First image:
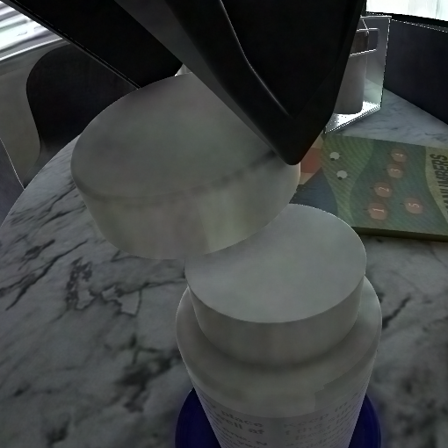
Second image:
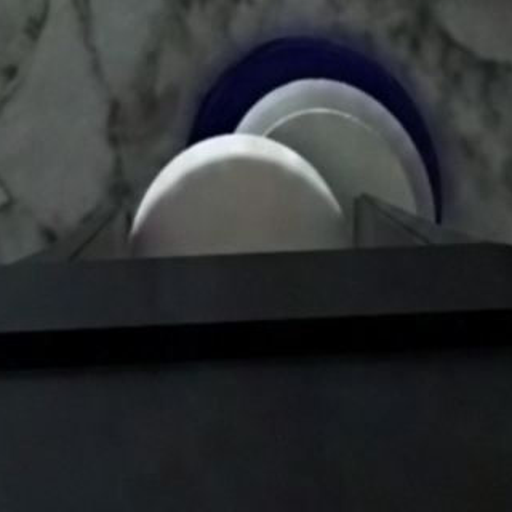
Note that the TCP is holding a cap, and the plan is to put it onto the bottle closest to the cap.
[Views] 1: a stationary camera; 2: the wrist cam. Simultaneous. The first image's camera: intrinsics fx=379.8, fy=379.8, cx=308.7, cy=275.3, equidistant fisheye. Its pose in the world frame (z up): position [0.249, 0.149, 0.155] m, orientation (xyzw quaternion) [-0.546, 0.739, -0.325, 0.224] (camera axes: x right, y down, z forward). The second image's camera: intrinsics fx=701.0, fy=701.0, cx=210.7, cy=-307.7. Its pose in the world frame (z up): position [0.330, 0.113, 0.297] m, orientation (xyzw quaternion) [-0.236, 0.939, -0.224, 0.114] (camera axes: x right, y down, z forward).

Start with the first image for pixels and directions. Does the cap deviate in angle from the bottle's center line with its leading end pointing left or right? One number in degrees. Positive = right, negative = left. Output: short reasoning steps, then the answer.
Leading end at (194, 176)
10 mm back along its center line: (184, 139)
If it were straight, that would be at (187, 134)
The difference has a component of 3.0 px left
At about 4.87 px/mm, that's 3.0 / 4.87 = 0.6 mm
Its tail end leans asin(0.6 / 10) = 3° that way, so its leading end points right
Answer: +3
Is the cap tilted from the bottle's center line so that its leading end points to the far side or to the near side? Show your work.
Leading end at (194, 176)
10 mm back along its center line: (184, 139)
If it were straight, that would be at (187, 134)
The difference has a component of 3.5 px to the near side
At about 1.83 px/mm, that's 3.5 / 1.83 = 1.9 mm
Its tail end leans asin(1.9 / 10) = 11° that way, so its leading end points to the far side
Answer: Far side
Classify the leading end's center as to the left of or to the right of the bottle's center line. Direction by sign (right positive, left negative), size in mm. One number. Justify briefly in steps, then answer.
Leading end at (194, 176), bottle at (275, 252)
Gap along the axis ≈ 14.6 mm
Pushed straight on, it lands at (203, 230)
Its miss has a component of 68.7 px left
Scale that way ≈ 4.36 px/mm
Offset = 68.7 / 4.36 = 15.8 mm
Answer: -15.8
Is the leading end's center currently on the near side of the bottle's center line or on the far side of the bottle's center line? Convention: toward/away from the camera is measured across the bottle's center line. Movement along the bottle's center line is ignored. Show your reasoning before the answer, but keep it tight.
Leading end at (194, 176), bottle at (275, 252)
Gap along the axis ≈ 14.6 mm
Pushed straight on, it lands at (203, 230)
Its miss has a component of 30.8 px to the far side
Scale that way ≈ 2.67 px/mm
Offset = 30.8 / 2.67 = 11.5 mm
Answer: Far side
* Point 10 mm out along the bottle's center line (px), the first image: (273, 214)
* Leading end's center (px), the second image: (240, 265)
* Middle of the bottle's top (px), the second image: (327, 216)
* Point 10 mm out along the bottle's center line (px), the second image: (328, 224)
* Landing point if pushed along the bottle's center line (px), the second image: (245, 250)
